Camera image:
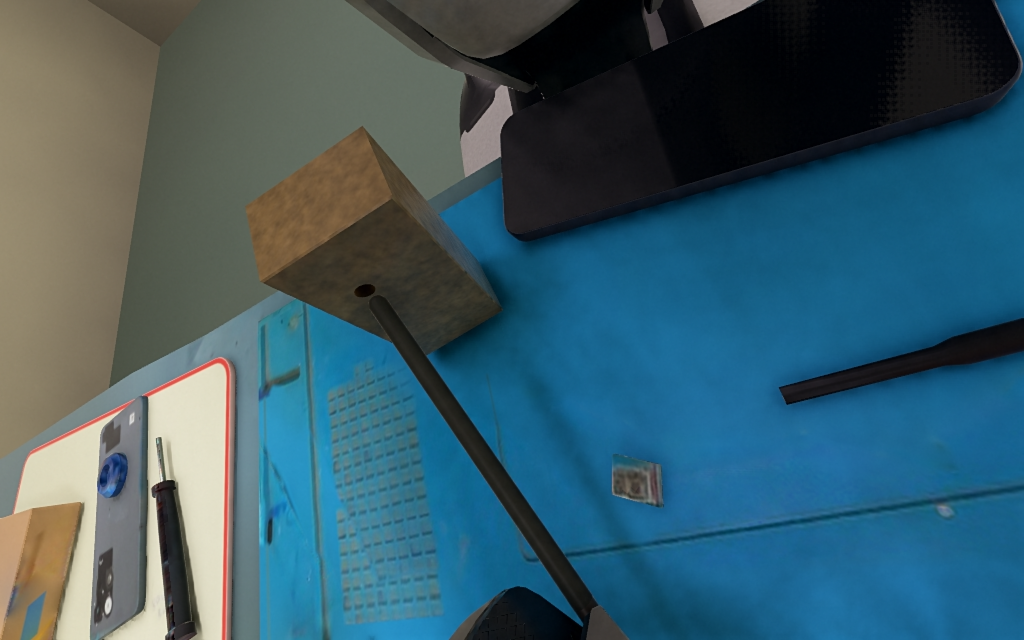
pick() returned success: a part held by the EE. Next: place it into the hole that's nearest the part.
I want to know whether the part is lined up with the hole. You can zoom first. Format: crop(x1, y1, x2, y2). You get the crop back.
crop(300, 200, 460, 360)
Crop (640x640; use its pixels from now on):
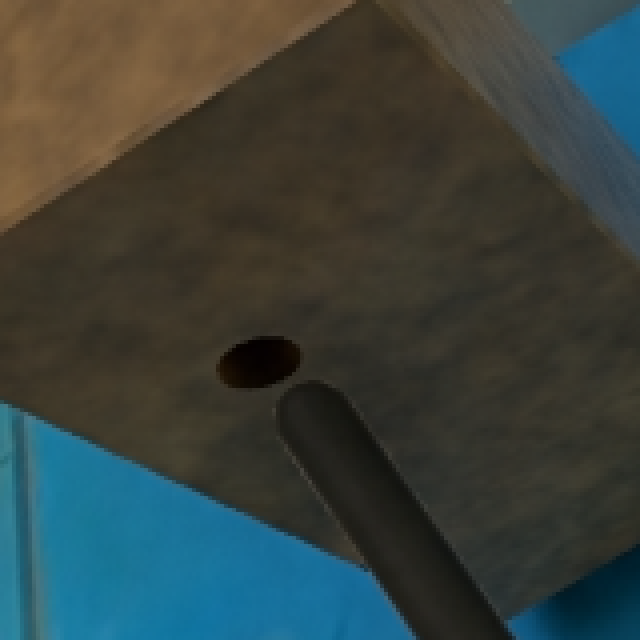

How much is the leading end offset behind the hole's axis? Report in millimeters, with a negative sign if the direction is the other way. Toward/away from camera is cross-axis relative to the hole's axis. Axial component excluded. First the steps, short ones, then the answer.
Leading end at (294, 388), hole at (259, 363)
Gap along the axis ≈ 8.7 mm
Pushed straight in, it lands at (266, 307)
Its miss has a component of 52.2 px toward the viewer
Scale that way ≈ 7.25 px/mm
Offset = 52.2 / 7.25 = 7.2 mm
Answer: -7.2

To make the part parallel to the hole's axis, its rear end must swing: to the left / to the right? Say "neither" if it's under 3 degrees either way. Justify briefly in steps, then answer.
Leading end at (294, 388)
20 mm back along its center line: (428, 583)
If it were straight, that would be at (365, 594)
The difference has a component of 63.6 px to the right
At about 13.45 px/mm, that's 63.6 / 13.45 = 4.7 mm
Its rear end leans asin(4.7 / 20) = 14° that way, so its leading end points to the left
Answer: Left

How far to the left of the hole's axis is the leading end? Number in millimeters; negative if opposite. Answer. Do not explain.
-2.0

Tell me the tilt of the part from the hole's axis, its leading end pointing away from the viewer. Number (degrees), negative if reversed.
-9

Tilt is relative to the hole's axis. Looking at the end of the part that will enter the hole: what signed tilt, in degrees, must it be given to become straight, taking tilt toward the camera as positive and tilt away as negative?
-9°

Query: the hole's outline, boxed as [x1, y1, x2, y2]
[216, 336, 302, 389]

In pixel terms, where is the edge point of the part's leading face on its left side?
(265, 404)

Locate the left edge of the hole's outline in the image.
(217, 375)

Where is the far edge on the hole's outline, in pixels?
(267, 386)

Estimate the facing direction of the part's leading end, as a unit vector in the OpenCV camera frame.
[-0.60, -0.78, 0.21]

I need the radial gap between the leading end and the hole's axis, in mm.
7.5 mm
